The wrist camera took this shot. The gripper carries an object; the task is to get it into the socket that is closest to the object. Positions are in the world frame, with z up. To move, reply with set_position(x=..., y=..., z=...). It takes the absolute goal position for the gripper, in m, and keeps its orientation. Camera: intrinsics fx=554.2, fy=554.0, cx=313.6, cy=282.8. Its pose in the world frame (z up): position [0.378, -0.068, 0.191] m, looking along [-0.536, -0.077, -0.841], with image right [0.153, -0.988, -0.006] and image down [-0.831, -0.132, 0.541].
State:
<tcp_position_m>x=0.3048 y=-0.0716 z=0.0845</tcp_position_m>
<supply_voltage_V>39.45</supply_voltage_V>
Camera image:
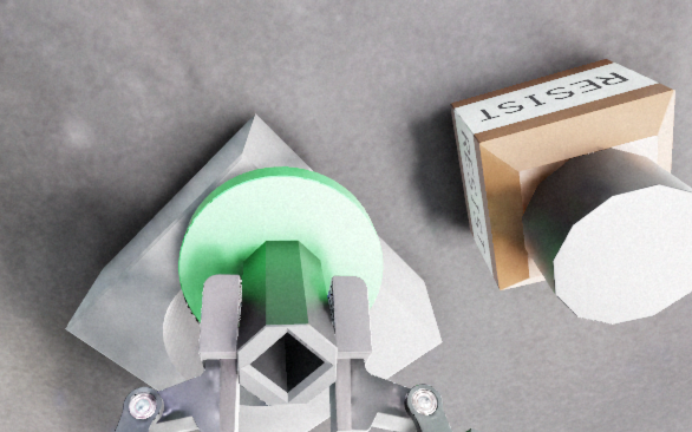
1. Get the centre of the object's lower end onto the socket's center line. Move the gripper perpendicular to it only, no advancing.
set_position(x=0.2718, y=-0.0663, z=0.0845)
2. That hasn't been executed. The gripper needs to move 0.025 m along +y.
set_position(x=0.3048, y=-0.0466, z=0.0845)
